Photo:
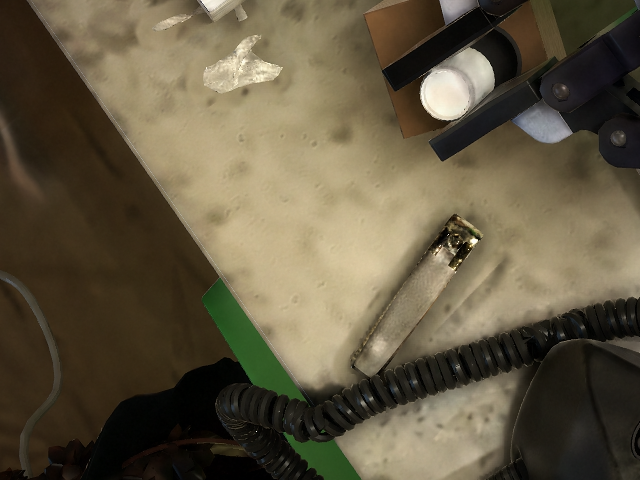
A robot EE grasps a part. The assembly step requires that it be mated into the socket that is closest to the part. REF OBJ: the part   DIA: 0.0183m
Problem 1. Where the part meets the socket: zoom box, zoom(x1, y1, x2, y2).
zoom(410, 10, 580, 180)
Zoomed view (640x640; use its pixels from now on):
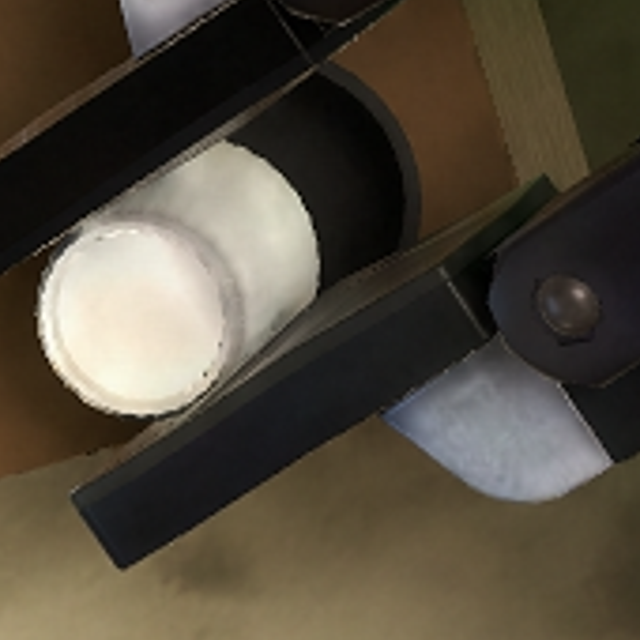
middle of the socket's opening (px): (274, 197)
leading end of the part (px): (203, 256)
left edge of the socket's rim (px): (142, 189)
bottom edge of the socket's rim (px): (271, 329)
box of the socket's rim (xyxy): [146, 64, 403, 328]
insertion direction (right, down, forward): [0.29, -0.28, 0.91]
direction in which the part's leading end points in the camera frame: [0.32, -0.30, 0.90]
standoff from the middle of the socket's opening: 7.9 mm
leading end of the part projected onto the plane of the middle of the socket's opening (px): (226, 234)
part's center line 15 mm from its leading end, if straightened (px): (157, 299)
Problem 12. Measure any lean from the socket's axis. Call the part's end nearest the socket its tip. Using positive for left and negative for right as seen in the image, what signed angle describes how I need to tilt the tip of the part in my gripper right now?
2°
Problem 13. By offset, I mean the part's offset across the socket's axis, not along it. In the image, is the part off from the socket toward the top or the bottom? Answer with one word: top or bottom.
bottom
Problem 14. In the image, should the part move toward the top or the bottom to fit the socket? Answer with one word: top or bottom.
top
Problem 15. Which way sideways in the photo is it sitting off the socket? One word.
left
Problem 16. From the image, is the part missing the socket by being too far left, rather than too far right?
Yes
